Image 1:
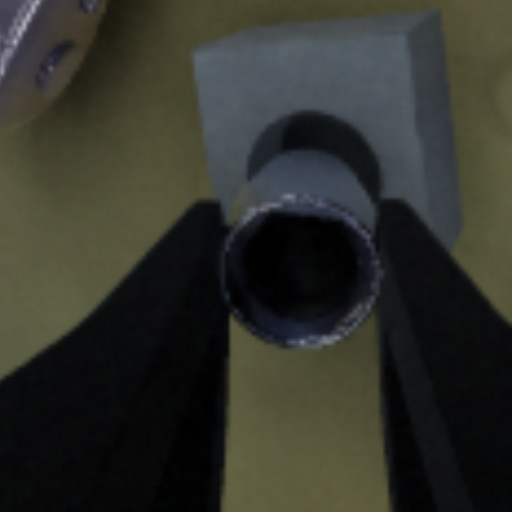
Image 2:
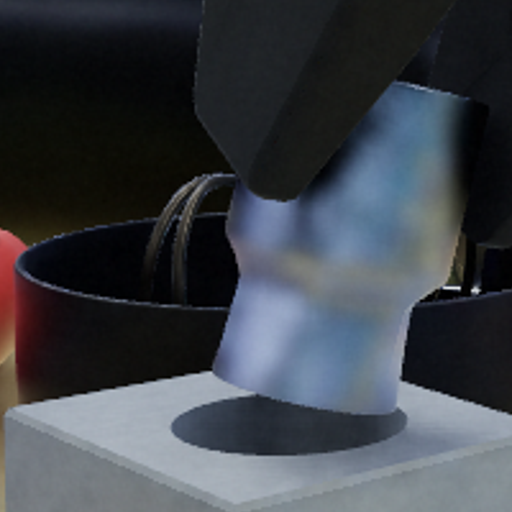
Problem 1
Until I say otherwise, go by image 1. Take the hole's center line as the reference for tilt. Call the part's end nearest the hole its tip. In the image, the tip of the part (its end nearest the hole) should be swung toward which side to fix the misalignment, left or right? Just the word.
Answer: right
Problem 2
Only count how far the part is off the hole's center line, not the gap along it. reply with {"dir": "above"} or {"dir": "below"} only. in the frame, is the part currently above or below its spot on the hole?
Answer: {"dir": "below"}
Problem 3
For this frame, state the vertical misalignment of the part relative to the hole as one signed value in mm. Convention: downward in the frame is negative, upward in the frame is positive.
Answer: -2.2 mm
